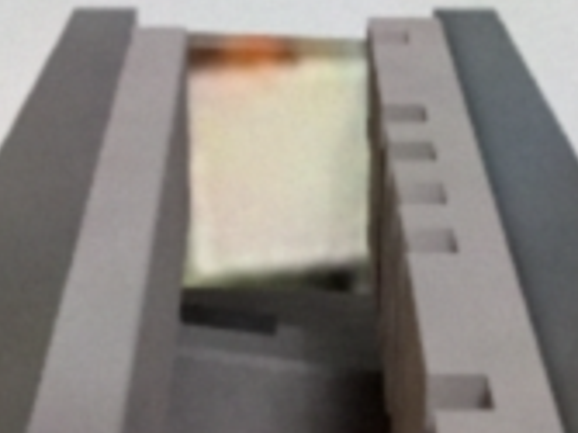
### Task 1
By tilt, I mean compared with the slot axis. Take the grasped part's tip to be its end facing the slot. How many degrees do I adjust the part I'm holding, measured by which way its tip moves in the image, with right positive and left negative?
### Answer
-5°
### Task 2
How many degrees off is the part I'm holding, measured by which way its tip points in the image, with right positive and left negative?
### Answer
5°
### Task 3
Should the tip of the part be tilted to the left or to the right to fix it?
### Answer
The tip should be tilted to the left.
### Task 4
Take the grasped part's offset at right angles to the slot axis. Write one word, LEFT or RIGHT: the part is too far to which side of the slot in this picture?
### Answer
RIGHT
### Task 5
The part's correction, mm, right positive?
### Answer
-6 mm
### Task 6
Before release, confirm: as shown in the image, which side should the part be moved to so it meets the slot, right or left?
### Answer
Left
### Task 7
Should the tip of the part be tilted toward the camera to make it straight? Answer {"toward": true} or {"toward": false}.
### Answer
{"toward": true}
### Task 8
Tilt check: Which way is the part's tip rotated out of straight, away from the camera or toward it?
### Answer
The tip is rotated 9° away from the camera.
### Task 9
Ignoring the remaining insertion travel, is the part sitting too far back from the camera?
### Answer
No.
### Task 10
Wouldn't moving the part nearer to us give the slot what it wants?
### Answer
No
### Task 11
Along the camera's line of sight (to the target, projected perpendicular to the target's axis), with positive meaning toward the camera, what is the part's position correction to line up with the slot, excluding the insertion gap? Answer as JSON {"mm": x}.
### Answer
{"mm": -3}
